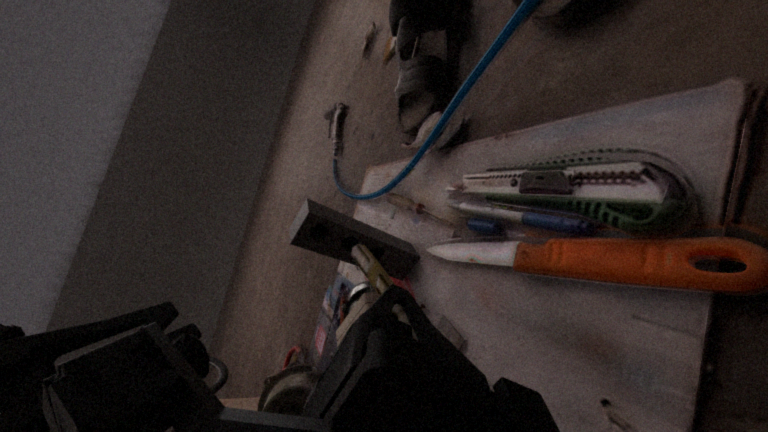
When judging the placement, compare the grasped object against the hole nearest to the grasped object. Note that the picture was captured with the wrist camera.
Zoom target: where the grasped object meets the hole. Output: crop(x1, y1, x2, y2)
crop(300, 200, 400, 300)
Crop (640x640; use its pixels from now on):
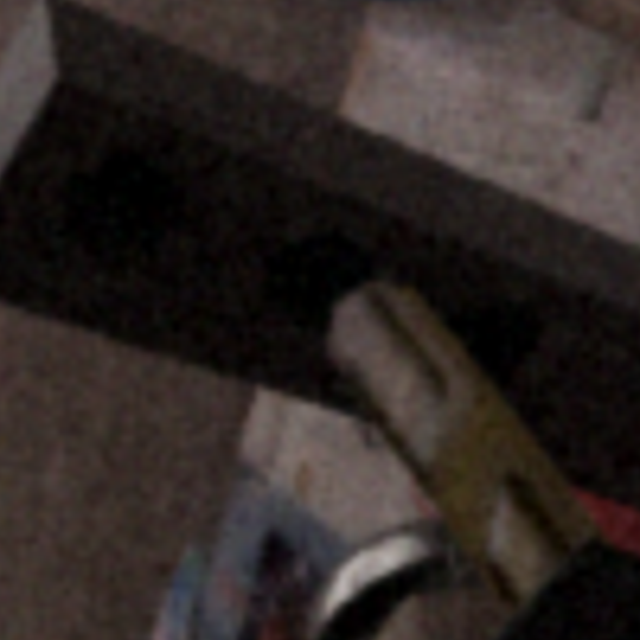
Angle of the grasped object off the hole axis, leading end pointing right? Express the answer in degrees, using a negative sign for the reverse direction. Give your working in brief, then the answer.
Leading end at [357, 302]
30 mm back along its center line: [471, 457]
If it were straight, that would be at [414, 450]
The difference has a component of 52.8 px right
At about 8.44 px/mm, that's 52.8 / 8.44 = 6.3 mm
Its tail end leans asin(6.3 / 30) = 12° that way, so its leading end points left
Answer: -12
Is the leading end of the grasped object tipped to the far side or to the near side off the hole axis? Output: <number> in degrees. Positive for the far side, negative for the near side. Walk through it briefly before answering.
Leading end at [357, 302]
30 mm back along its center line: [471, 457]
If it were straight, that would be at [414, 450]
The difference has a component of 34.4 px to the far side
At about 6.08 px/mm, that's 34.4 / 6.08 = 5.7 mm
Its tail end leans asin(5.7 / 30) = 11° that way, so its leading end points to the near side
Answer: -11
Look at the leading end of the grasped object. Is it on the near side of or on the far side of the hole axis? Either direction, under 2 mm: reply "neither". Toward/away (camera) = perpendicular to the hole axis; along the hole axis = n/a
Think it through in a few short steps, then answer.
Leading end at [357, 302], hole at [317, 280]
Gap along the axis ≈ 14.1 mm
Pushed straight in, it lands at [335, 243]
Its miss has a component of 28.1 px to the near side
Scale that way ≈ 5.7 px/mm
Offset = 28.1 / 5.7 = 4.9 mm
Answer: near side
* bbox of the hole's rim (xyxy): [260, 232, 372, 327]
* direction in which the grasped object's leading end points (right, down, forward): [-0.53, -0.54, 0.65]
